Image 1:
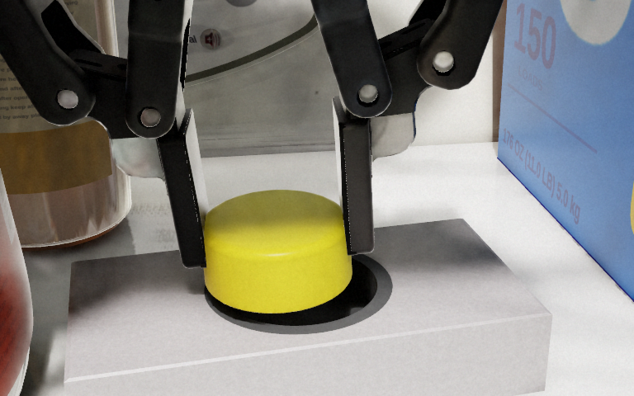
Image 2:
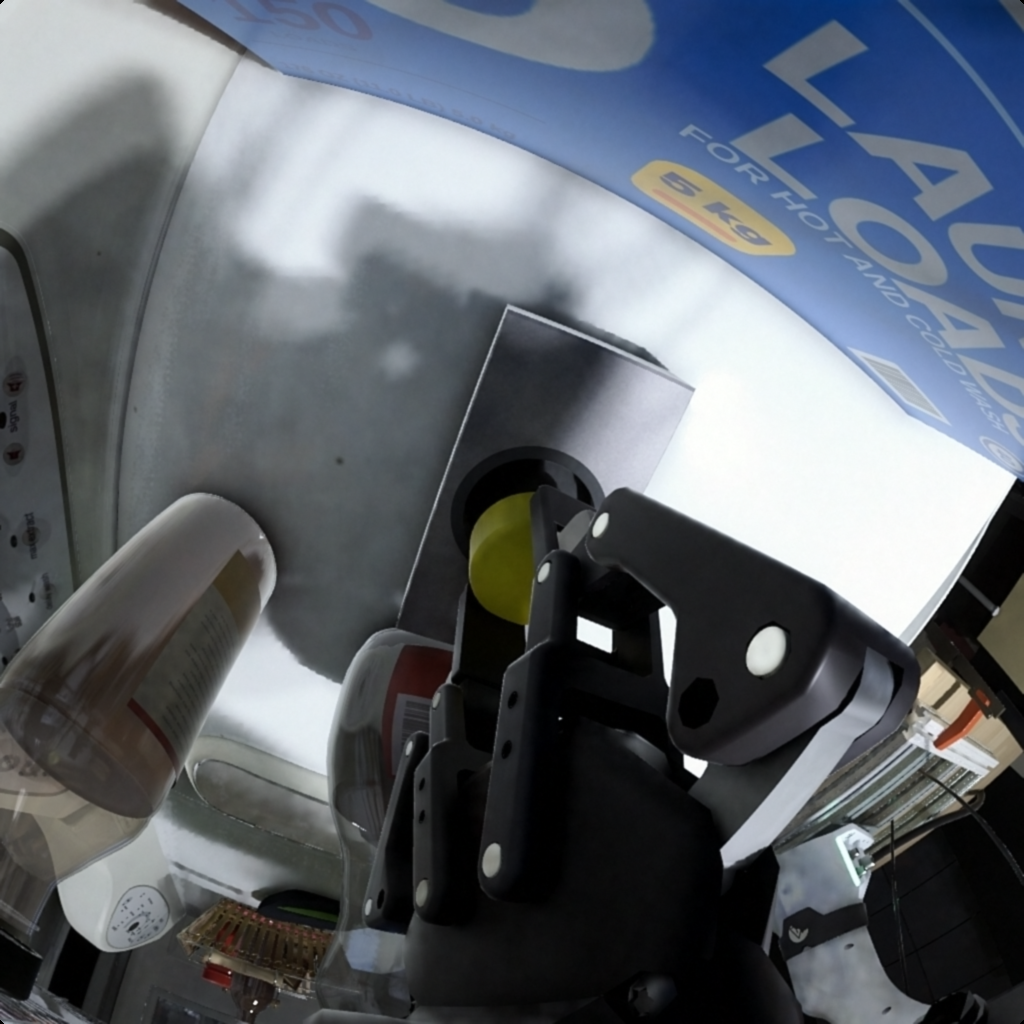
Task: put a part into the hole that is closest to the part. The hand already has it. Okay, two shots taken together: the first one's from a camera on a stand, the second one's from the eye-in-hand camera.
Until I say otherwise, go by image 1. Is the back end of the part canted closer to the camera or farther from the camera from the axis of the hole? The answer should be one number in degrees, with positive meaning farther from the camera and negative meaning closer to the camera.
-2

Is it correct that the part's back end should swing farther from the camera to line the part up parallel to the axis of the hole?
yes

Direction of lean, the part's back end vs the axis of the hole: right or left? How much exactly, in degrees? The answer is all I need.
1 deg left

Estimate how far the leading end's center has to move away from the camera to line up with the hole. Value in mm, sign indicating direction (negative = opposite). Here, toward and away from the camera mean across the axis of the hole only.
4

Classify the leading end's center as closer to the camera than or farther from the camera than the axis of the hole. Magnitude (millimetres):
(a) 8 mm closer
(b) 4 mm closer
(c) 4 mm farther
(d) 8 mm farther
b

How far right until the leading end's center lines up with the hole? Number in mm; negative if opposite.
5

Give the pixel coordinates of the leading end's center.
(278, 273)

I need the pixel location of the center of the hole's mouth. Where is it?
(298, 284)

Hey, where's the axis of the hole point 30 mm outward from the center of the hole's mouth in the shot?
(295, 184)

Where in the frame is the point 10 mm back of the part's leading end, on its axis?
(276, 241)

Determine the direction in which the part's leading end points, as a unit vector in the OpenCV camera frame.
[0.03, 0.90, 0.43]

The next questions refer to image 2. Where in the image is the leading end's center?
(531, 546)

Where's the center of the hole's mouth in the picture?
(529, 521)

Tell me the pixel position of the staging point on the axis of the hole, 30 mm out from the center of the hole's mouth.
(534, 572)

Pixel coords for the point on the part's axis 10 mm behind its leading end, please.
(533, 564)

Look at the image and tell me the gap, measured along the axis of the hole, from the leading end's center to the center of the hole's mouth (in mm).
5

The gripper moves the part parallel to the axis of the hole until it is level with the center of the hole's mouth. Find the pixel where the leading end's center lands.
(530, 538)

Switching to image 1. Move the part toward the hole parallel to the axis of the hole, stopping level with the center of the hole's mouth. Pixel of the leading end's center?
(279, 291)
